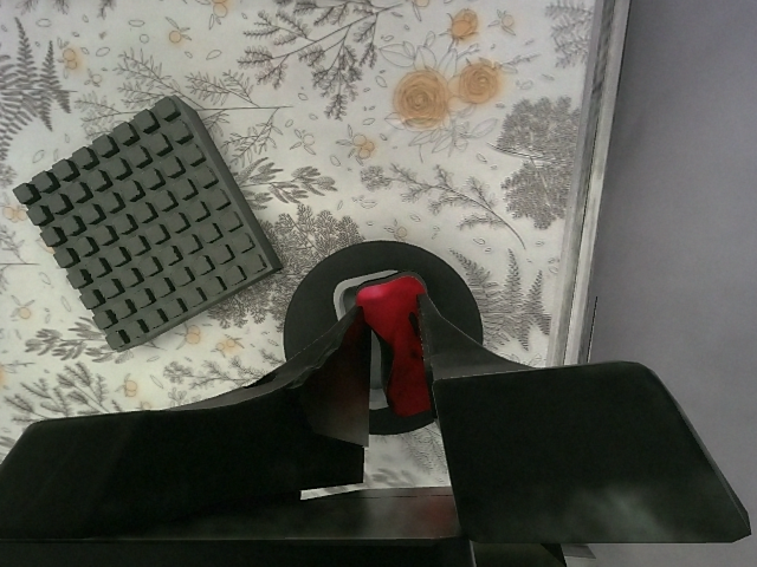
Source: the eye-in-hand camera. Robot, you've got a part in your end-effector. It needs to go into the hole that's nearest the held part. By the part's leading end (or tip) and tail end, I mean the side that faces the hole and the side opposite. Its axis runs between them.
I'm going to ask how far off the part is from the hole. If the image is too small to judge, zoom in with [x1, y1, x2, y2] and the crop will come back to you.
[260, 190, 550, 480]
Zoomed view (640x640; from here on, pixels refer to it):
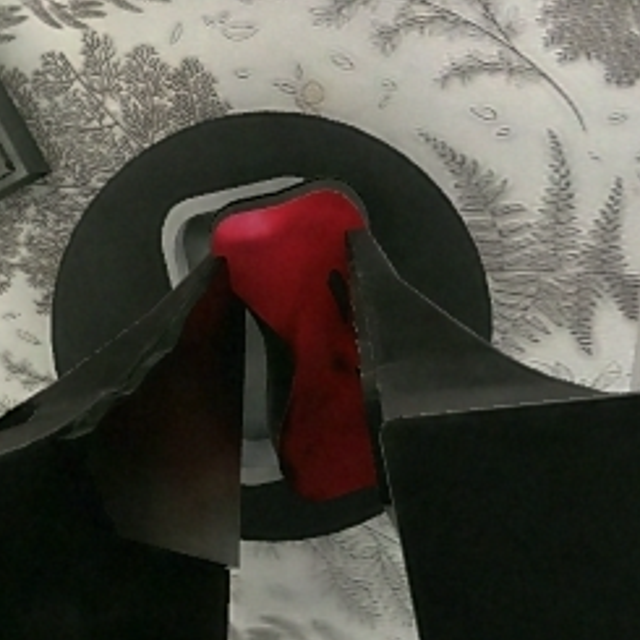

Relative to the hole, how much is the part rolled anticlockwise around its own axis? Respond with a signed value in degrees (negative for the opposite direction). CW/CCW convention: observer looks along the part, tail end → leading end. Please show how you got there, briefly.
Across its leading end, its midline runs from [240, 339] to [389, 299]
Matched to the hole, that would run from [239, 335] to [390, 303]
So it's rolled about 3° anticlockwise
Answer: 3

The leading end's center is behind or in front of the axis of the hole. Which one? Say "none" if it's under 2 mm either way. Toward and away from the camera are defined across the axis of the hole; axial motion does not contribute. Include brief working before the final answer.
Leading end at [314, 319], hole at [269, 334]
Gap along the axis ≈ 8.6 mm
Pushed straight in, it lands at [312, 310]
Its miss has a component of 19.5 px toward the viewer
Scale that way ≈ 3.41 px/mm
Offset = 19.5 / 3.41 = 5.7 mm
Answer: in front

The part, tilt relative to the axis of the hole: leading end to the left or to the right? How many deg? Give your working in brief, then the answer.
Leading end at [314, 319]
20 mm back along its center line: [319, 350]
If it were straight, that would be at [320, 343]
The difference has a component of 1.2 px to the left
At about 4.2 px/mm, that's 1.2 / 4.2 = 0.3 mm
Its tail end leans asin(0.3 / 20) = 1° that way, so its leading end points to the right
Answer: right, 1°

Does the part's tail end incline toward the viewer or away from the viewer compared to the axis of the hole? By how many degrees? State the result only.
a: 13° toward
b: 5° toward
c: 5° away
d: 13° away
c

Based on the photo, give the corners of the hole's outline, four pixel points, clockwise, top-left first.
[164, 221], [314, 187], [372, 444], [227, 474]

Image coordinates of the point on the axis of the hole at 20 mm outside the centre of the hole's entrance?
[269, 358]

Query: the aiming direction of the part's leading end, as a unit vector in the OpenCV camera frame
[0.03, -0.19, 0.98]
